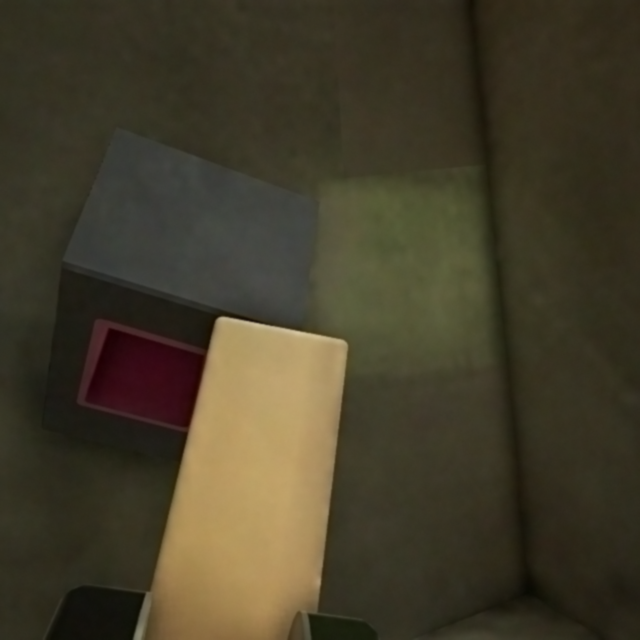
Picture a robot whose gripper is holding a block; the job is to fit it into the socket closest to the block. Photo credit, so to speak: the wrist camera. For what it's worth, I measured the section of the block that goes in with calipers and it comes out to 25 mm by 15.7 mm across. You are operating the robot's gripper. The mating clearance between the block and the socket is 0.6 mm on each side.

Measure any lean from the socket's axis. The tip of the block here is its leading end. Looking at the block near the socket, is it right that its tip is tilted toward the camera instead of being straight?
Yes
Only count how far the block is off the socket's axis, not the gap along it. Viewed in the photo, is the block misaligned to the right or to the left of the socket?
Right
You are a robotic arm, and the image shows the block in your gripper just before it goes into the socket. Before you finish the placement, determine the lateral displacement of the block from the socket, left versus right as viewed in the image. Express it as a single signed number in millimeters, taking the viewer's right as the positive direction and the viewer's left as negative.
+15.4 mm
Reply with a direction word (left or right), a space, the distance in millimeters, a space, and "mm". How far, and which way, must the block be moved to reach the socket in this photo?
left 15.4 mm
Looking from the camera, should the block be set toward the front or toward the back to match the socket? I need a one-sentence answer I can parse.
It should be set toward the back.
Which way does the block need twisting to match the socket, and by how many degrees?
Clockwise, 11°
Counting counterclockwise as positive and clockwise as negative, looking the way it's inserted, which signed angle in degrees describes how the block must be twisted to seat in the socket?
-11°
